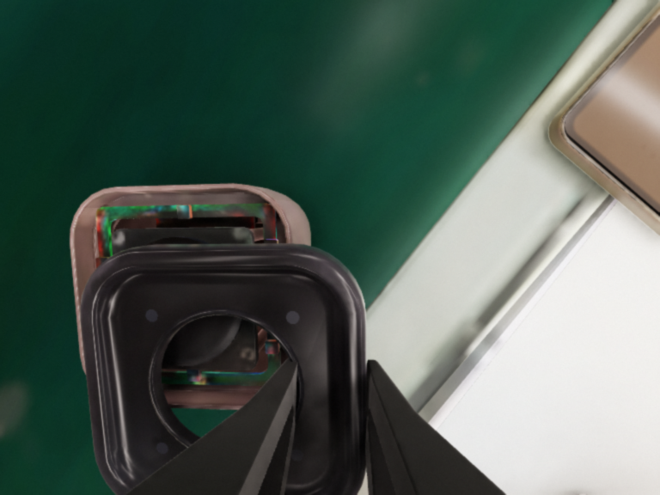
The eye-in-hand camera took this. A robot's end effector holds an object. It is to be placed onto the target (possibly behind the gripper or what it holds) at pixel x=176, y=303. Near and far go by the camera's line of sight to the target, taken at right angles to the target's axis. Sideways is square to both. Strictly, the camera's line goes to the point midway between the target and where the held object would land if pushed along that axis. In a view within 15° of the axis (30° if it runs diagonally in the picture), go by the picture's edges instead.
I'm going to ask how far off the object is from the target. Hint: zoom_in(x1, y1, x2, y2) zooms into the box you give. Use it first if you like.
zoom_in(40, 85, 450, 495)
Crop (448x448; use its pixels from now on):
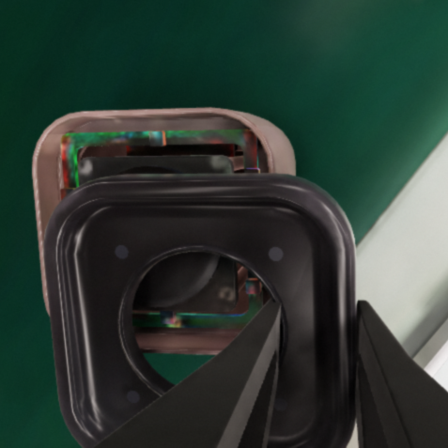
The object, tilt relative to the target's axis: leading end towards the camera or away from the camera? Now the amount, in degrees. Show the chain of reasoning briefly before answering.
Leading end at [207, 320]
10 mm back along its center line: [193, 338]
If it were straight, that would be at [193, 338]
The difference has a component of 0.8 px away from the camera
At about 3.38 px/mm, that's 0.8 / 3.38 = 0.2 mm
Its back end leans asin(0.2 / 10) = 1° that way, so its leading end points towards the camera
Answer: 1° towards
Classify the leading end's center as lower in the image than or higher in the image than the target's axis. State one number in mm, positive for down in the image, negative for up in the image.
31.3
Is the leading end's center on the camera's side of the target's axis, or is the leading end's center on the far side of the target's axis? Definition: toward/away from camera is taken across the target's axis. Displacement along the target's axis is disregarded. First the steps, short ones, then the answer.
Leading end at [207, 320], target at [149, 238]
Gap along the axis ≈ 7.9 mm
Pushed straight on, it lands at [216, 308]
Its miss has a component of 8.0 px towards the camera
Scale that way ≈ 2.91 px/mm
Offset = 8.0 / 2.91 = 2.7 mm
Answer: camera's side
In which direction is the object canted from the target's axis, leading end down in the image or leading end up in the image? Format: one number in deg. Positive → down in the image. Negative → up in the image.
-1
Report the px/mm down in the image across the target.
3.1
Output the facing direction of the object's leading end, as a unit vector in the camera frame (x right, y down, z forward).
[0.09, -0.11, 0.99]
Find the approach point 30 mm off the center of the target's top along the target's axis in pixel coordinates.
[82, 271]
